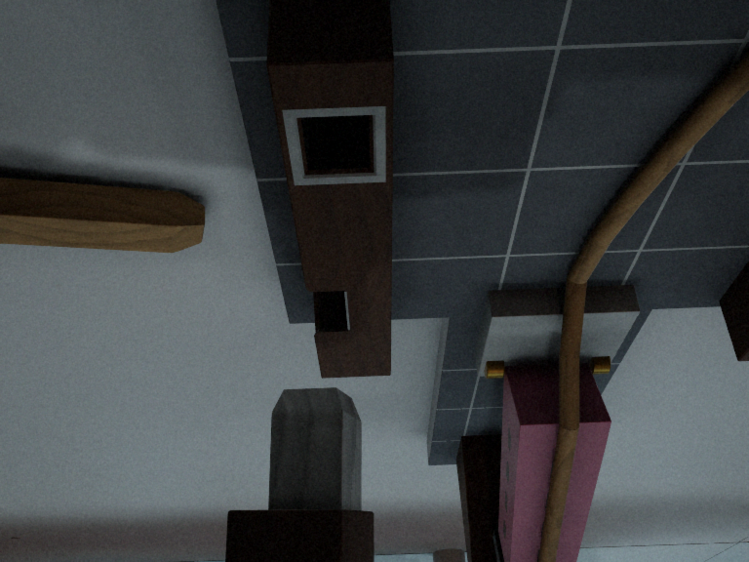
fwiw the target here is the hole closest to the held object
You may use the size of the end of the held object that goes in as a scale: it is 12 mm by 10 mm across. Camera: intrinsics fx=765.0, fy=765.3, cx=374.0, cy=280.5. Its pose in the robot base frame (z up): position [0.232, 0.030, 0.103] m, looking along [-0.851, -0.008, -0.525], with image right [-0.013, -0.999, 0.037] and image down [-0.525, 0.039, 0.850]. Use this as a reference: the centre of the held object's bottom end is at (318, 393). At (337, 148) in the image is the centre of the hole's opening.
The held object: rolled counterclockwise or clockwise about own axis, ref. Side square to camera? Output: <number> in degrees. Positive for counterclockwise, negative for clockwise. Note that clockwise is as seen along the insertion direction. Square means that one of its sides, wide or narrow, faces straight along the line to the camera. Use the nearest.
15.5
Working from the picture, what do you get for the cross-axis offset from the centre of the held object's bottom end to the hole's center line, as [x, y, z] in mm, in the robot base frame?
[8.2, -3.5, 0.0]
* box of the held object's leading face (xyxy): [278, 386, 356, 400]
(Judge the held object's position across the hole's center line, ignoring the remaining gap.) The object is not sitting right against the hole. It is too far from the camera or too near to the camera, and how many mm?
Too far from the camera, by 8 mm.
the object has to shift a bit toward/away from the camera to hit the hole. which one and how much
toward, 8 mm
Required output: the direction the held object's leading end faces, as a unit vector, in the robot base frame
[0.24, -0.03, -0.97]
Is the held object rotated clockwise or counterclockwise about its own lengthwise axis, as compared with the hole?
counterclockwise
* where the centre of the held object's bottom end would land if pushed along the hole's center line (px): (319, 181)
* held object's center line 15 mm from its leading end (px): (316, 503)
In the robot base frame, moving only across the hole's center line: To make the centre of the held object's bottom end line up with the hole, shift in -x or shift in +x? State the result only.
+x
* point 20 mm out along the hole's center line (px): (338, 251)
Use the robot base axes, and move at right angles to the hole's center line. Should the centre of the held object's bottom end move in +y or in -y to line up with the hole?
-y
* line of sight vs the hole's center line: 48.4°
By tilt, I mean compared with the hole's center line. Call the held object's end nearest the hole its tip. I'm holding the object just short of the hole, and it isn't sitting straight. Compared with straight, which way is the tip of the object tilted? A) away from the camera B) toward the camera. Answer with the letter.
B
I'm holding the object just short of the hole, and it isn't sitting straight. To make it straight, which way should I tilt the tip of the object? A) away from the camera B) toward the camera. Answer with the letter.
A
